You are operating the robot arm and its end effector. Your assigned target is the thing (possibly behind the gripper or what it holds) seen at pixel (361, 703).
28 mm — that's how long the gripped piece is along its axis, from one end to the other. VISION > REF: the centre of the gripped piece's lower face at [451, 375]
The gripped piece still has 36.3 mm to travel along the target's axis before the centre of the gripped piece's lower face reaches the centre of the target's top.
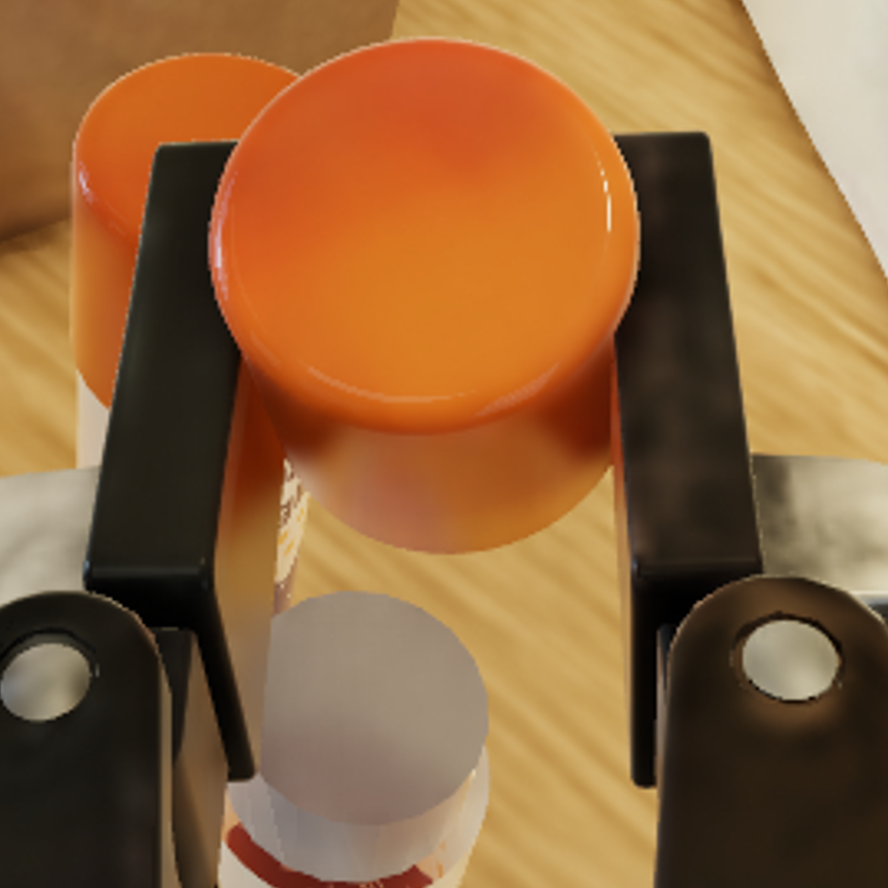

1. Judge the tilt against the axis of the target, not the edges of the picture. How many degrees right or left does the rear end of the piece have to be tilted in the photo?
8° right.
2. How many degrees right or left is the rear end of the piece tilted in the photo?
8° left.
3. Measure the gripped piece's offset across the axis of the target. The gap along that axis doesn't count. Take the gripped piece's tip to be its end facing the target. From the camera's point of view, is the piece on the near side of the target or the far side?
The far side.
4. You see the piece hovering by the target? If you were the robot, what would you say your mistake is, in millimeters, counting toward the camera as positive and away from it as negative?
-7.3 mm
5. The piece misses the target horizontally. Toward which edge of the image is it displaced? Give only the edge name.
right
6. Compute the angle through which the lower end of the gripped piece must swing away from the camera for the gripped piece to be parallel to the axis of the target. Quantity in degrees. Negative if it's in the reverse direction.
-19
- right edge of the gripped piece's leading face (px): [634, 410]
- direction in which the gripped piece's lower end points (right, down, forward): [0.08, 0.41, 0.91]
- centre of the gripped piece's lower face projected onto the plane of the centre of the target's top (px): [390, 630]
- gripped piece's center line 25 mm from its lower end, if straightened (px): [507, 140]
